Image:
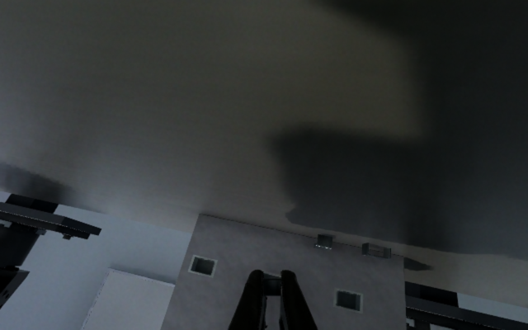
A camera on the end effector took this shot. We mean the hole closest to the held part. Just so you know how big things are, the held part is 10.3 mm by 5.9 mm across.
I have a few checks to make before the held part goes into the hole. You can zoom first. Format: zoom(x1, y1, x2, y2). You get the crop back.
zoom(220, 230, 320, 330)
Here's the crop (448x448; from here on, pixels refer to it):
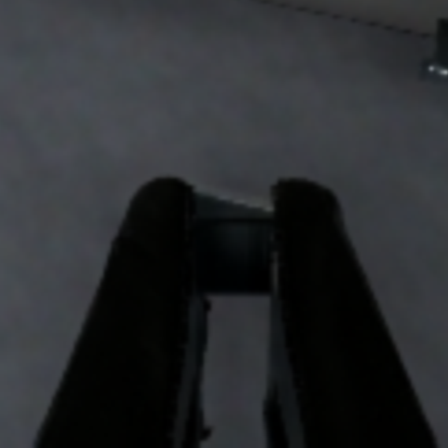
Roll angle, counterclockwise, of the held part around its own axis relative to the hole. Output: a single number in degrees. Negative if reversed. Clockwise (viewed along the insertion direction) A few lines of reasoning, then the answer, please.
Across its leading end, its midline runs from (176, 252) to (287, 252)
Matched to the hole, that would run from (177, 239) to (286, 264)
So it's rolled about 12° counterclockwise
So: 12
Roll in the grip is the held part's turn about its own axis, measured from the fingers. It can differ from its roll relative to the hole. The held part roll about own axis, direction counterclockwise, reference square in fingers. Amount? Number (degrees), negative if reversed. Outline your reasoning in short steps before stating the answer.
Across its leading end, its midline runs from (176, 252) to (287, 252)
Square in the fingers, that would run from (176, 250) to (287, 253)
So it's rolled about 1° counterclockwise
So: 1
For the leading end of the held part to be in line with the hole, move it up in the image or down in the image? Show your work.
Leading end at (231, 252), hole at (235, 234)
Gap along the axis ≈ 27.2 mm
Pushed straight in, it lands at (233, 251)
Its miss has a component of 17.3 px down in the image
Scale that way ≈ 9.62 px/mm
Offset = 17.3 / 9.62 = 1.8 mm
So: up
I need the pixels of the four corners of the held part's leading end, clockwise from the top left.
(176, 216), (286, 216), (288, 288), (176, 287)
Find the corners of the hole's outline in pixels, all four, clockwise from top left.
(193, 190), (290, 212), (279, 280), (180, 257)
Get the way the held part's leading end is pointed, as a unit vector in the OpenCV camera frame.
[0.02, 0.38, 0.93]
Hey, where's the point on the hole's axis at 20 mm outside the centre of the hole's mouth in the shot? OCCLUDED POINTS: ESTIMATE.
(234, 231)
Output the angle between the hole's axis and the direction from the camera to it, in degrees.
1
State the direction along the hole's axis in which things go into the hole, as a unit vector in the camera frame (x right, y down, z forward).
[0.04, 0.45, 0.89]
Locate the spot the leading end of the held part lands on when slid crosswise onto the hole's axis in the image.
(234, 230)
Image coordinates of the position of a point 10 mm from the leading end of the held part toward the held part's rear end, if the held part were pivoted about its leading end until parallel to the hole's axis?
(230, 252)
